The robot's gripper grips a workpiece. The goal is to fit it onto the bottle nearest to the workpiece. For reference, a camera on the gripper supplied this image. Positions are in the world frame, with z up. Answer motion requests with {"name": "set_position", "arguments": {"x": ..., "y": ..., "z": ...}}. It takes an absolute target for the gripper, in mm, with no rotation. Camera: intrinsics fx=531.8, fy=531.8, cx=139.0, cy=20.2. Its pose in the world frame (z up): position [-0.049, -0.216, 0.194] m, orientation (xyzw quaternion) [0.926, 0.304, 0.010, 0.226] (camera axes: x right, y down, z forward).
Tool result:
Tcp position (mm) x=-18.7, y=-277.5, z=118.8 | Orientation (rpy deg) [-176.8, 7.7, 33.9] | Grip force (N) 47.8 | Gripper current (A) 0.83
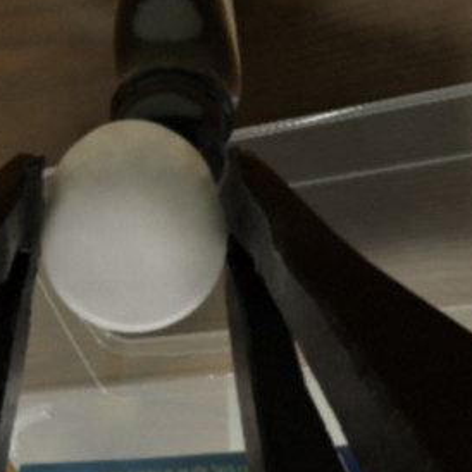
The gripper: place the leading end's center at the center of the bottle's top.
{"name": "set_position", "arguments": {"x": -13.9, "y": -274.1, "z": 108.7}}
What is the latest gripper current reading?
0.83 A
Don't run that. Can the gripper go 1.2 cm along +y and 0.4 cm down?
{"name": "set_position", "arguments": {"x": -18.7, "y": -265.5, "z": 114.8}}
